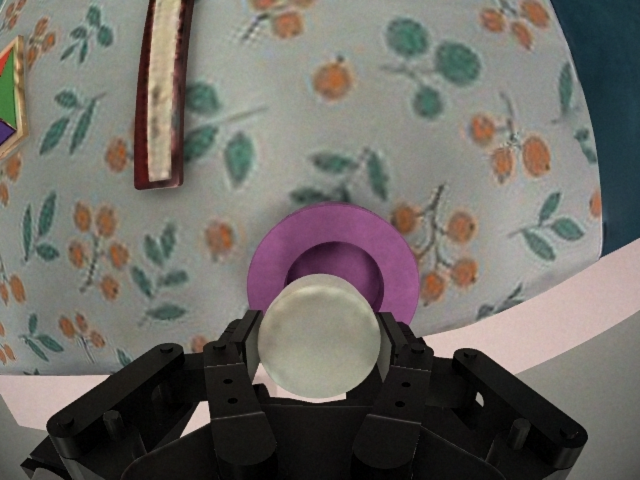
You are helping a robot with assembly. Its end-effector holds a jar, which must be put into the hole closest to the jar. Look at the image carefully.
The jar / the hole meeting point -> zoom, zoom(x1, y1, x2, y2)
zoom(200, 200, 410, 410)
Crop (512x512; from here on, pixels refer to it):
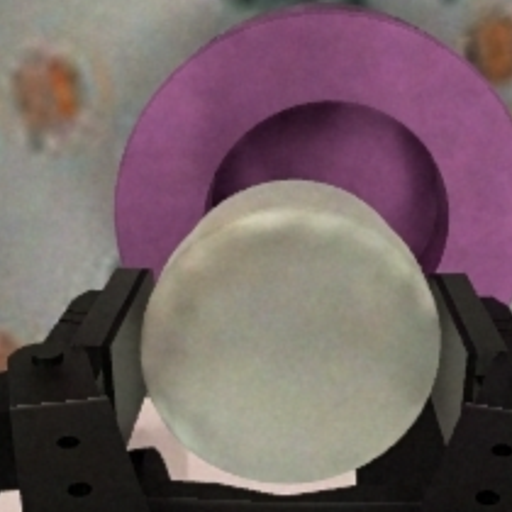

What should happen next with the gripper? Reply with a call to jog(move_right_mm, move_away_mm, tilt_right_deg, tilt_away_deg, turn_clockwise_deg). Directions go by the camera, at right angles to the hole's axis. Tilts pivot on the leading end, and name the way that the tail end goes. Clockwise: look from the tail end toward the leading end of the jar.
jog(7.6, -8.5, -1, 1, 0)

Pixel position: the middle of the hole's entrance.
(325, 227)

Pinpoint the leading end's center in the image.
(290, 297)

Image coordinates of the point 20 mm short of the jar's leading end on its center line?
(288, 337)

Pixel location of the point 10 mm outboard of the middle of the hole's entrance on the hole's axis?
(326, 242)

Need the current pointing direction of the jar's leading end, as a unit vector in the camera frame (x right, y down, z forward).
[0.02, -0.15, 0.99]

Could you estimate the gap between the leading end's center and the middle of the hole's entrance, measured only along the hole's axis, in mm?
21

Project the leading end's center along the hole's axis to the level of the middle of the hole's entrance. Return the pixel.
(292, 260)
